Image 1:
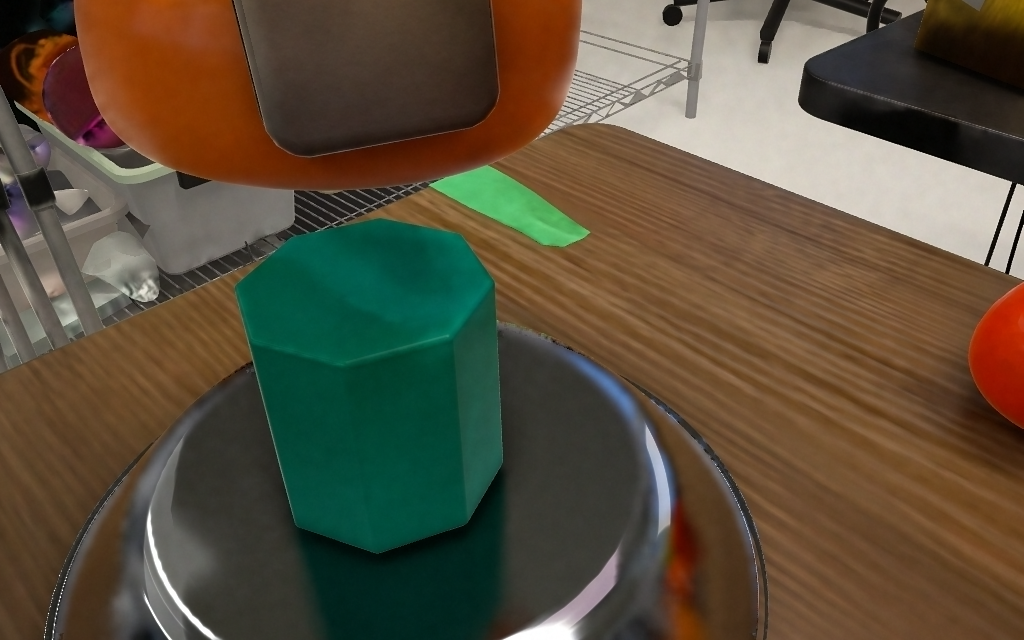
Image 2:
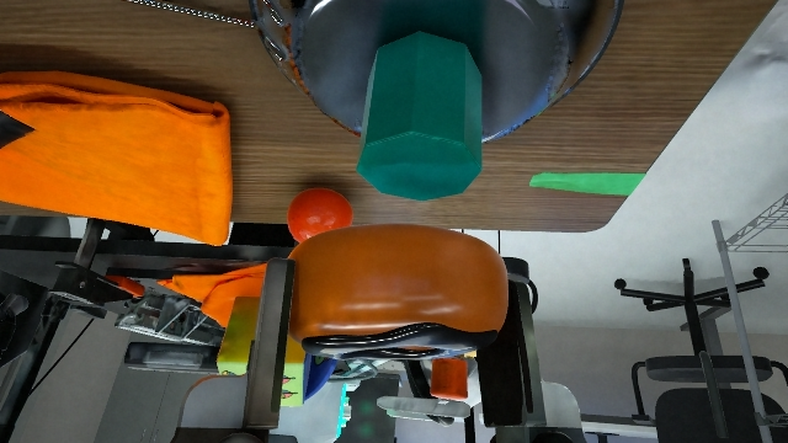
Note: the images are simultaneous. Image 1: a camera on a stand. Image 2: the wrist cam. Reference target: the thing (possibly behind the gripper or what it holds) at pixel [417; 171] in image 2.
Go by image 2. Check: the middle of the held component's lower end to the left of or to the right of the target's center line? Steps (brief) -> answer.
Leading end at (395, 253), target at (417, 171)
Gap along the axis ≈ 28.4 mm
Pushed straight on, it lands at (402, 169)
Its miss has a component of 14.2 px to the left
Scale that way ≈ 3.15 px/mm
Offset = 14.2 / 3.15 = 4.5 mm
Final answer: Left
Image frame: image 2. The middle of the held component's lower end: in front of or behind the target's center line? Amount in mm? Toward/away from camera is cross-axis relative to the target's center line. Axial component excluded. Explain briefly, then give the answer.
Image 2: leading end at (395, 253), target at (417, 171)
Image 1: leading end at (350, 118), target at (364, 282)
Let g be the gap along the axis, d the offset away from image 2's camera, and s the offset to the right in image 2
s ≈ -4.5 mm
In image 2 it looks 23.7 mm out along the axis: 0.85 g + 0.53 d + 0.01 s = 23.7
In image 1 it looks 1.4 mm across the axis (right is positive): 0.91 d - 0.41 s = 1.4
Solving: g = 28.2 mm, d = -0.5 mm
Final answer: In front, 0.5 mm
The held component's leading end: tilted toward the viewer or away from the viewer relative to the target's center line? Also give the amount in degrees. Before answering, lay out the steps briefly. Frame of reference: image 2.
Leading end at (395, 253)
20 mm back along its center line: (394, 323)
If it were straight, that would be at (389, 322)
The difference has a component of 1.1 px away from the viewer
At about 0.83 px/mm, that's 1.1 / 0.83 = 1.3 mm
Its tail end leans asin(1.3 / 20) = 4° that way, so its leading end points toward the viewer
Final answer: Toward, 4°
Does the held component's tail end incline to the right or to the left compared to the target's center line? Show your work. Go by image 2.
Leading end at (395, 253)
20 mm back along its center line: (394, 323)
If it were straight, that would be at (389, 322)
The difference has a component of 4.6 px to the right
At about 3.7 px/mm, that's 4.6 / 3.7 = 1.2 mm
Its tail end leans asin(1.2 / 20) = 3° that way, so its leading end points to the left
Final answer: Right
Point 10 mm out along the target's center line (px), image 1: (355, 225)
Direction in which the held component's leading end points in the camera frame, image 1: [0.01, 0.86, 0.52]
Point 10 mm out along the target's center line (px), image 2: (415, 199)
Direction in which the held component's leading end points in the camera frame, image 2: [0.02, -0.93, 0.37]
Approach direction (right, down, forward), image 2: [0.08, -0.90, 0.43]
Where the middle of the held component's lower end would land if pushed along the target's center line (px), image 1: (375, 296)
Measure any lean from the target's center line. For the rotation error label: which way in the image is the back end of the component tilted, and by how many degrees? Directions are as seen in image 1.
Right, 2°
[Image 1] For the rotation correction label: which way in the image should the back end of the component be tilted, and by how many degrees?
Left, 2°
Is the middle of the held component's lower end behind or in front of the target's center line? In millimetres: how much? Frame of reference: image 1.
In front, 4.3 mm
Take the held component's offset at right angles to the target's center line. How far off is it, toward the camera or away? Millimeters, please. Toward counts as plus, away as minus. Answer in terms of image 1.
+4.3 mm
